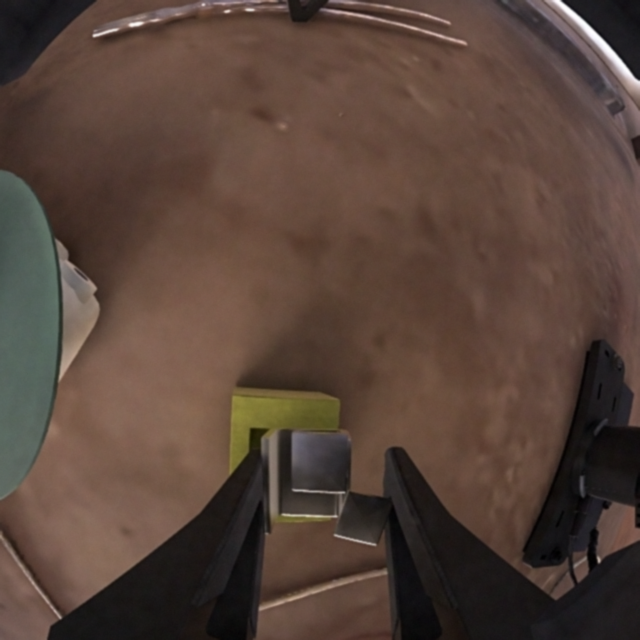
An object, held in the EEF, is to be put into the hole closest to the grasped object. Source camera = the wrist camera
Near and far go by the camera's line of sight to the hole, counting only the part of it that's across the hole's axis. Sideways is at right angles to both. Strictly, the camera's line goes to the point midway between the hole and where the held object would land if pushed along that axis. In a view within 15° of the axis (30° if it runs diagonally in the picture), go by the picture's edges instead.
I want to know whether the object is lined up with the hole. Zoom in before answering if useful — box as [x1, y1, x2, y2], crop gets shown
[210, 370, 400, 560]
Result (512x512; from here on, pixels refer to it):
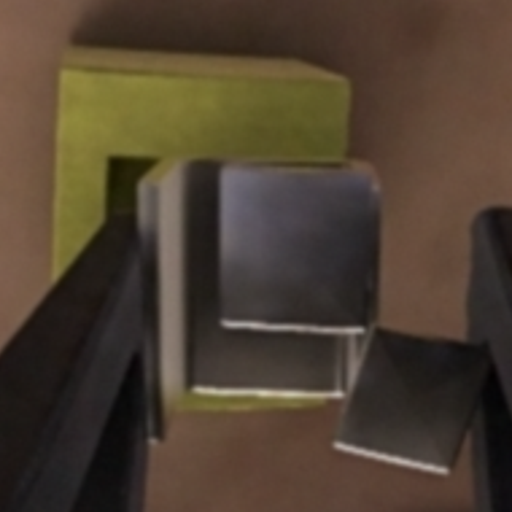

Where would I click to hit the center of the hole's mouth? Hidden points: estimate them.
(198, 269)

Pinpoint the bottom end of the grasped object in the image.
(266, 277)

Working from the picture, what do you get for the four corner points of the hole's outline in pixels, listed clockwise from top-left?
(107, 155), (298, 161), (284, 369), (101, 370)

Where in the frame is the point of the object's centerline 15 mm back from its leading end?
(259, 316)

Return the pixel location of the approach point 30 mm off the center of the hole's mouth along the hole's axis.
(238, 356)

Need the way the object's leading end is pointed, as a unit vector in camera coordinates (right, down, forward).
[0.02, 0.17, 0.98]

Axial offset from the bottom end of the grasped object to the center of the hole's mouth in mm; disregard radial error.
13.8 mm

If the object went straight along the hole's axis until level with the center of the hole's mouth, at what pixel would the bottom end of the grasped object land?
(245, 246)

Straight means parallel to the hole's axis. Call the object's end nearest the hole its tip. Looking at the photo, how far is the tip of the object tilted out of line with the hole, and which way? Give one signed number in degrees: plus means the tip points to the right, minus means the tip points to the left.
13°

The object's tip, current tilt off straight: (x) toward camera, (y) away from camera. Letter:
y

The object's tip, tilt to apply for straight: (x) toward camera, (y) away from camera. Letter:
x

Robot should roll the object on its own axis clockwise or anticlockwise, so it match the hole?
clockwise

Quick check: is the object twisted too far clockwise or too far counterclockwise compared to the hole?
counterclockwise

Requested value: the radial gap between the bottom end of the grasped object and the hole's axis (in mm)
7.6
